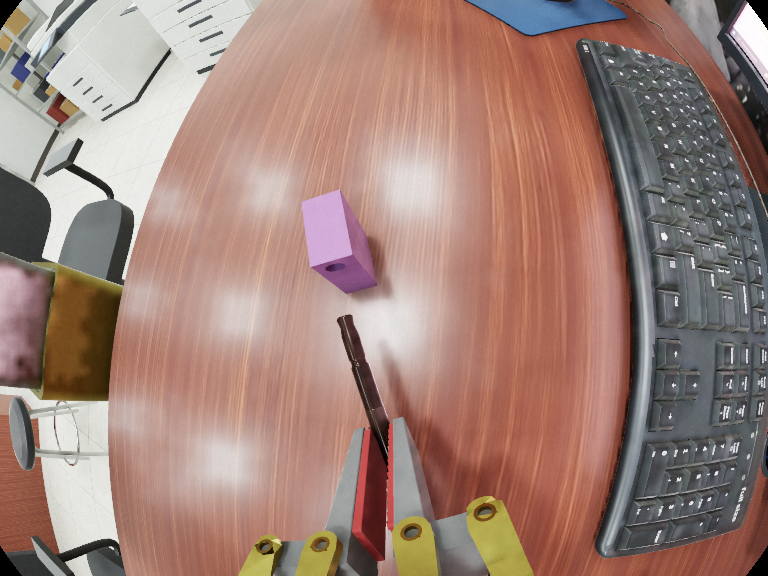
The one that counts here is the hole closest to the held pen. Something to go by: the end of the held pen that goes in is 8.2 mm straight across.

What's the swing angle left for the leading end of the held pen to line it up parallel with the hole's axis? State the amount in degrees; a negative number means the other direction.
-6

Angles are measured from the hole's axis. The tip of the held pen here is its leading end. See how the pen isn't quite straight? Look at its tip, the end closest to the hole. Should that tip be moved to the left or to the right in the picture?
Right

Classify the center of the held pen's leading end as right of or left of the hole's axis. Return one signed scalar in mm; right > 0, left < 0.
-0.1

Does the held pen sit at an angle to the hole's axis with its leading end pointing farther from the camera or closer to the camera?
closer

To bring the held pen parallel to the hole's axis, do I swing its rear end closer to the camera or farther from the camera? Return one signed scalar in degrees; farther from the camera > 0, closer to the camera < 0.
-4

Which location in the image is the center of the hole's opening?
(335, 267)

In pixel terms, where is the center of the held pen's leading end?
(344, 316)

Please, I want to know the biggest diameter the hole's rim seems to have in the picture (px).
21 px

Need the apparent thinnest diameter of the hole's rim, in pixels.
7 px

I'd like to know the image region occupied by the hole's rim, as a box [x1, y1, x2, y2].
[325, 263, 345, 271]

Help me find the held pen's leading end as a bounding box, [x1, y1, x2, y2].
[335, 313, 352, 319]

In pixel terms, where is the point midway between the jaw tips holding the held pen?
(387, 446)

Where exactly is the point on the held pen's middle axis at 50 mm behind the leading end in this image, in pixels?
(378, 419)

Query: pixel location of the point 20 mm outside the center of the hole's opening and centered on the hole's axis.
(342, 306)

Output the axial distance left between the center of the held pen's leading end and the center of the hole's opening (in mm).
24.7 mm

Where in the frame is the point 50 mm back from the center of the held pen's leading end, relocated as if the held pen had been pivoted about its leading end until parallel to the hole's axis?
(366, 423)

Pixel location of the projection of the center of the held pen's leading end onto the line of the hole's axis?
(344, 316)

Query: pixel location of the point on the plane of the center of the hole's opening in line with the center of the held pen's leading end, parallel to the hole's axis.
(335, 267)
